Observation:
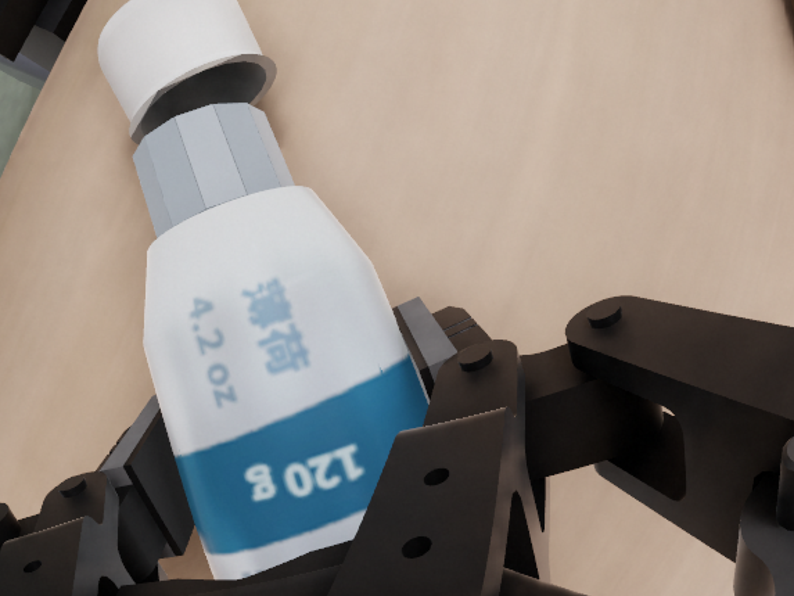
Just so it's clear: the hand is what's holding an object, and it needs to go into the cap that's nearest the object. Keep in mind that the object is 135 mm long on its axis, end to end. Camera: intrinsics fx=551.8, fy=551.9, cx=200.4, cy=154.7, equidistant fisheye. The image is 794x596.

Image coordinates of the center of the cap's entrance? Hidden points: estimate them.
[204, 104]
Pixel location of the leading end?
[200, 141]
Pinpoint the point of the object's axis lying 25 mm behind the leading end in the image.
[235, 239]
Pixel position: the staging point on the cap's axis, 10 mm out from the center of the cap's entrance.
[222, 138]
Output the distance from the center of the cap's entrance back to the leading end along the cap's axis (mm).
9.5
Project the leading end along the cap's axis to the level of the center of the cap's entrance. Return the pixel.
[183, 107]
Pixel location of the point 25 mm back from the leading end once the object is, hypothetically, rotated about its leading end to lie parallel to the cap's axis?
[247, 236]
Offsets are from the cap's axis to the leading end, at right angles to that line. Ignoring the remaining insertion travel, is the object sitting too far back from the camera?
No.
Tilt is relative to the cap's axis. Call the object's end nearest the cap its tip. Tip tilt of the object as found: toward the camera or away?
As found, the tip is tilted 5.4° away from the camera.
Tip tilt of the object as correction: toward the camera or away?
As correction, the tip should be tilted 5.4° toward the camera.
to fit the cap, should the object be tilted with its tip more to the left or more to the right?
left
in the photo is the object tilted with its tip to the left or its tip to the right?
right
